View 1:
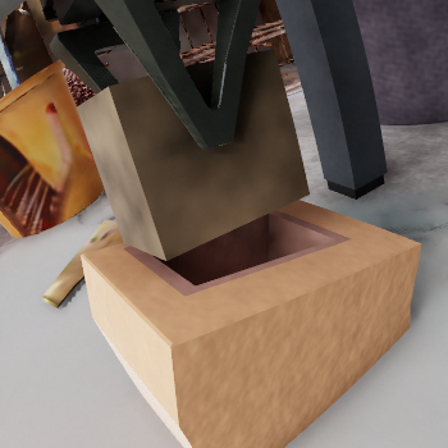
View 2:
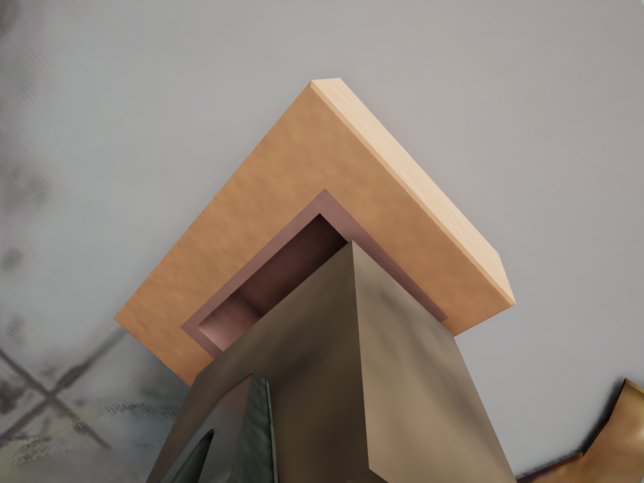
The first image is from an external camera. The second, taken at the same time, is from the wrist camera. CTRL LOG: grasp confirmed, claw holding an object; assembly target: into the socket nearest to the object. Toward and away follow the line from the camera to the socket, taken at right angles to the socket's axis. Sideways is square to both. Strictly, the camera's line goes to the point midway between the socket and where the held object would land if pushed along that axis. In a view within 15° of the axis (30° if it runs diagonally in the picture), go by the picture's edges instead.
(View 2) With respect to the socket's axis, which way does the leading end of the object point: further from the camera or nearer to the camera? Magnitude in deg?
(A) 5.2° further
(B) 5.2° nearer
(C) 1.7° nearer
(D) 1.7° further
A
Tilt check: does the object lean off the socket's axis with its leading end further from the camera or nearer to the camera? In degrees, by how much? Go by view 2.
further, 5.2°
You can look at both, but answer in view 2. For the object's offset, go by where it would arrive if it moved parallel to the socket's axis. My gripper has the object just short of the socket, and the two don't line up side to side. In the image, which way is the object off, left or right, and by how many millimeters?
Right, 12.8 mm
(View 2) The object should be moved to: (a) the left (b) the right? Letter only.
a
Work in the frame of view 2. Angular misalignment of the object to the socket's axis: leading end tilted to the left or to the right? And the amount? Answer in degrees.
left, 12.0°
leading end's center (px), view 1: (215, 218)
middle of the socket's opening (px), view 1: (239, 242)
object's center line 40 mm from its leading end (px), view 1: (192, 138)
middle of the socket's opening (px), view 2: (296, 323)
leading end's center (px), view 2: (318, 355)
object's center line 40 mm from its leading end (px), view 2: (310, 464)
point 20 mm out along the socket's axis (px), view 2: (276, 358)
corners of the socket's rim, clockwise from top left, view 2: (195, 326), (319, 213), (422, 318), (278, 403)
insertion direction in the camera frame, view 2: [0.27, -0.41, 0.87]
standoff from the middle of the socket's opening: 10.5 mm
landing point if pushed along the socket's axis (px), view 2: (326, 336)
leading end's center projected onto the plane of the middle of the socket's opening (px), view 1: (216, 238)
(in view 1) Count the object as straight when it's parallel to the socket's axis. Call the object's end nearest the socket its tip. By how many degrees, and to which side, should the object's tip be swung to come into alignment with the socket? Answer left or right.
12.9 degrees, left
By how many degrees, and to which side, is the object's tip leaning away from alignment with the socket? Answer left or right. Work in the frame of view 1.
12.9 degrees, right
